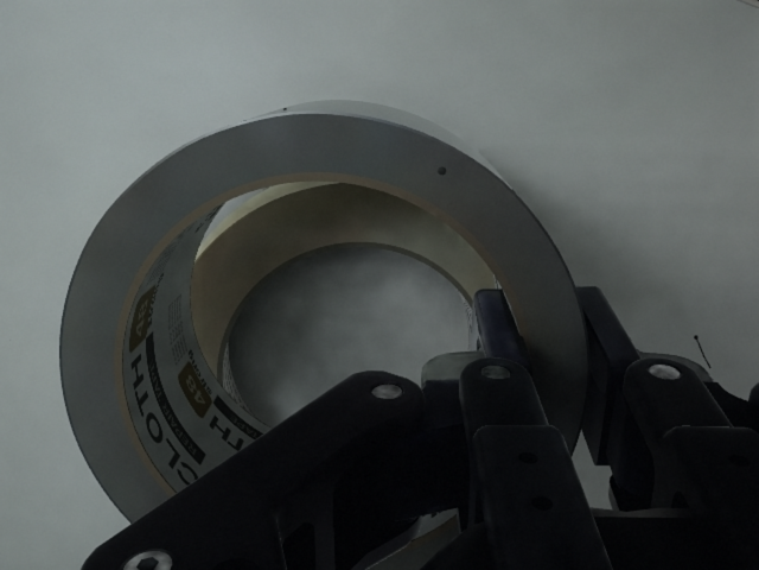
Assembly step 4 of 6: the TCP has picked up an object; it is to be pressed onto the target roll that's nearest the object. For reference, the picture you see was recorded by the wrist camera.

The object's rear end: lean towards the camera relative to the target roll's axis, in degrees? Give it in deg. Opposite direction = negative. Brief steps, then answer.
Leading end at [342, 307]
30 mm back along its center line: [331, 348]
If it were straight, that would be at [352, 350]
The difference has a component of 6.4 px towards the camera
At about 4.33 px/mm, that's 6.4 / 4.33 = 1.5 mm
Its rear end leans asin(1.5 / 30) = 3° that way, so its leading end points away from the camera
Answer: +3
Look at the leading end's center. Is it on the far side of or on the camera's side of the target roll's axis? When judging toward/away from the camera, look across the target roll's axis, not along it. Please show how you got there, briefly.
Leading end at [342, 307], target roll at [357, 376]
Gap along the axis ≈ 26.2 mm
Pushed straight on, it lands at [335, 278]
Its miss has a component of 100.4 px towards the camera
Scale that way ≈ 3.24 px/mm
Offset = 100.4 / 3.24 = 31.0 mm
Answer: Camera's side
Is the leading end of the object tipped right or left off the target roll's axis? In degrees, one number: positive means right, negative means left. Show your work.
Leading end at [342, 307]
30 mm back along its center line: [331, 348]
If it were straight, that would be at [352, 350]
The difference has a component of 19.9 px left
At about 4.65 px/mm, that's 19.9 / 4.65 = 4.3 mm
Its rear end leans asin(4.3 / 30) = 8° that way, so its leading end points right
Answer: +8
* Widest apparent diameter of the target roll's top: 390 px
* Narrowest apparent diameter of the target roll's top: 358 px
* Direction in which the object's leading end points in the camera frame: [0.03, -0.27, 0.96]
